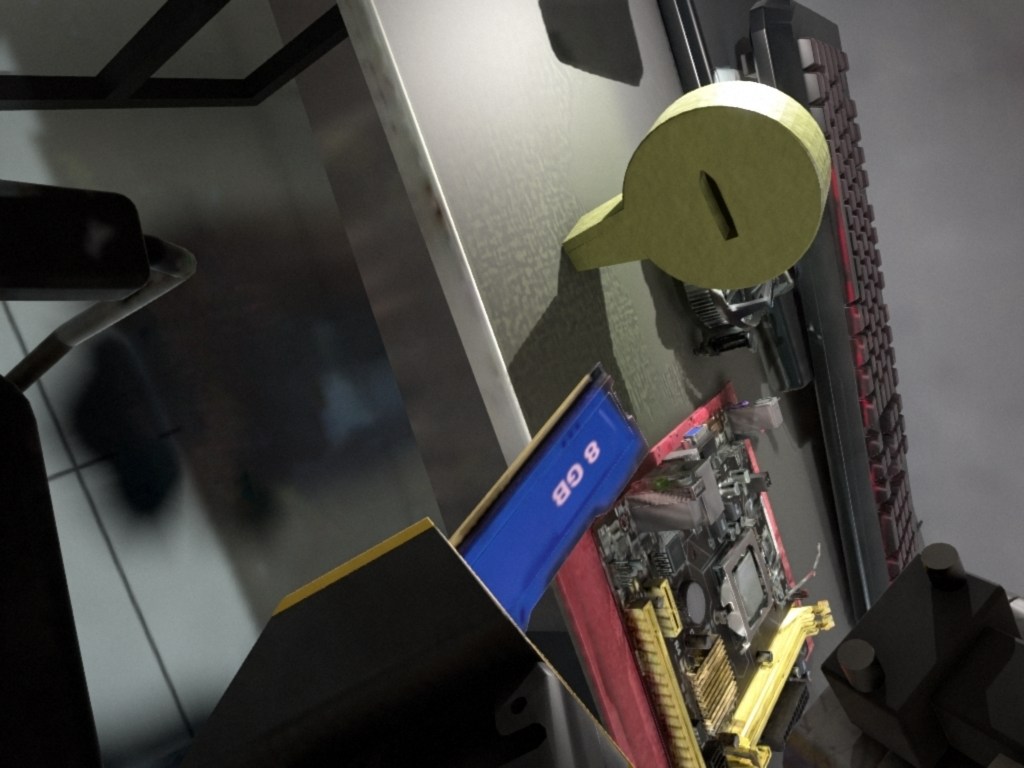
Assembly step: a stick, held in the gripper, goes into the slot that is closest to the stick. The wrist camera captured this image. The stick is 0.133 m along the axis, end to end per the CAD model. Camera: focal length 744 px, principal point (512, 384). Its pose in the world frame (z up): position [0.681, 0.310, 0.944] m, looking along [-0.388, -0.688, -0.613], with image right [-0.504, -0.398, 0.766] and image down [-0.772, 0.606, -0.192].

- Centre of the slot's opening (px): (717, 205)
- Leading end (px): (621, 405)
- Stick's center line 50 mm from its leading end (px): (532, 523)
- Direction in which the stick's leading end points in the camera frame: [0.55, -0.60, 0.57]
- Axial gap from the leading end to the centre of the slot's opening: 137.2 mm
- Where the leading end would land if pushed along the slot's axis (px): (716, 205)
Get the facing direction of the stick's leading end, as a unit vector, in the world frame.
[-0.04, -0.98, 0.19]
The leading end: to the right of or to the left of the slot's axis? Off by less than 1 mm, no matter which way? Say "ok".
ok
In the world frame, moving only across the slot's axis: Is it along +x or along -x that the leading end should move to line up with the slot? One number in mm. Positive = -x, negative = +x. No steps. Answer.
0.2
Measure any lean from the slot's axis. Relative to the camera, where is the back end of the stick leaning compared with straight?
Away from the camera
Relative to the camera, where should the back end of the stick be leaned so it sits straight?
Toward the camera
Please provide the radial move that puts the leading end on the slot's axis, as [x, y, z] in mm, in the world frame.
[-0.2, 0.0, 0.1]
